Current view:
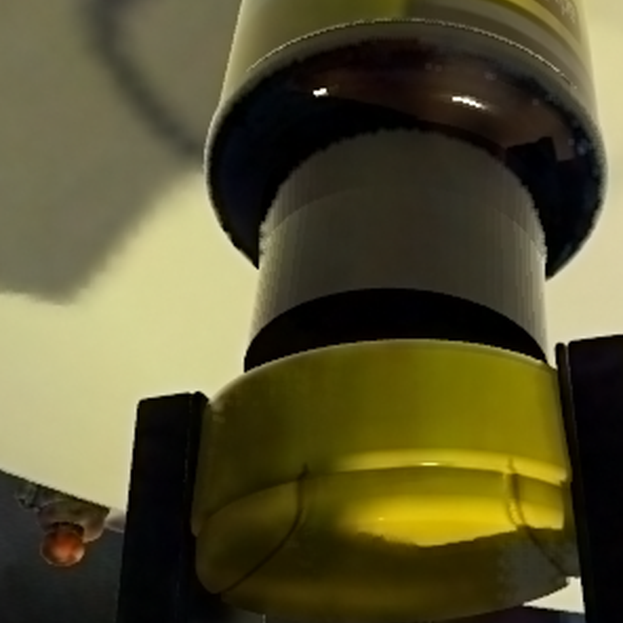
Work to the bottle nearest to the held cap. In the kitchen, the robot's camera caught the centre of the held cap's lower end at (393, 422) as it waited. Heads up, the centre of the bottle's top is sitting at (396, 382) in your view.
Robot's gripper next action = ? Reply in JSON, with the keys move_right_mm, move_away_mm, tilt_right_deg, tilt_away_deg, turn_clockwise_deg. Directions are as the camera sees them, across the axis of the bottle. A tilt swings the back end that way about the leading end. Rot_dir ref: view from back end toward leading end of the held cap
{"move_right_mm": 0.1, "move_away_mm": -2.1, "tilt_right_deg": -5, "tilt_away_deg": -8, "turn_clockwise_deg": 0}
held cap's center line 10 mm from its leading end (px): (397, 517)
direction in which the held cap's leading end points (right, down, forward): [-0.06, -0.81, 0.59]
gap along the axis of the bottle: 3.7 mm
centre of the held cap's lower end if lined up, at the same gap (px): (394, 412)
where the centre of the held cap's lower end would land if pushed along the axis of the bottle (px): (395, 392)
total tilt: 9.8°
